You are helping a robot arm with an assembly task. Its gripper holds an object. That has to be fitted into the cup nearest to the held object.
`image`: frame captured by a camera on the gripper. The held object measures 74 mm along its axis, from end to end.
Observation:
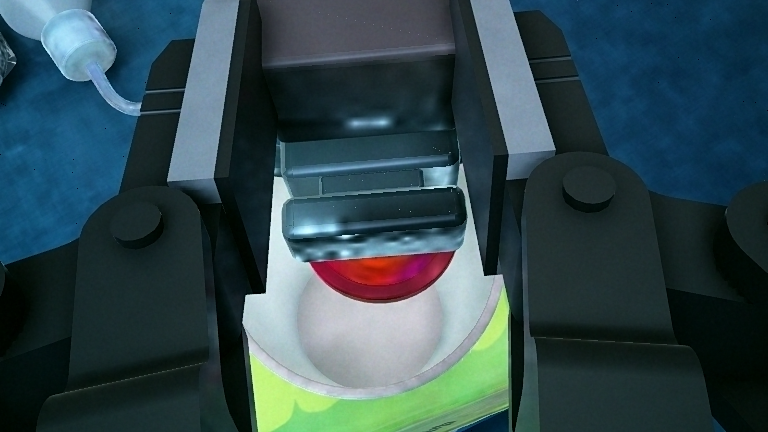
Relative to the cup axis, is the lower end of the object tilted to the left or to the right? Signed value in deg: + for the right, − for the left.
0
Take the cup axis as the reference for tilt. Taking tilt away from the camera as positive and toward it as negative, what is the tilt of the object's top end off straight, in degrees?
+3°
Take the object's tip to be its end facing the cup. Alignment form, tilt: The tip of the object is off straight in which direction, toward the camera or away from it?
The tip is off straight by 3° toward the camera.
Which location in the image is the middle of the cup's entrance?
[360, 250]
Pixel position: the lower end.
[380, 230]
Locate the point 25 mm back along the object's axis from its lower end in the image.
[375, 186]
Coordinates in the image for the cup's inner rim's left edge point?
[226, 271]
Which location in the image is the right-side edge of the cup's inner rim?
[493, 228]
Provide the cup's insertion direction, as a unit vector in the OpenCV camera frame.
[0.03, 0.34, 0.94]
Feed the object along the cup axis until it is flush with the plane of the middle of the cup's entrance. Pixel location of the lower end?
[382, 247]
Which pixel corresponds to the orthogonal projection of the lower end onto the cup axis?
[357, 233]
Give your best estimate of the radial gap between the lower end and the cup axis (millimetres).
5.6
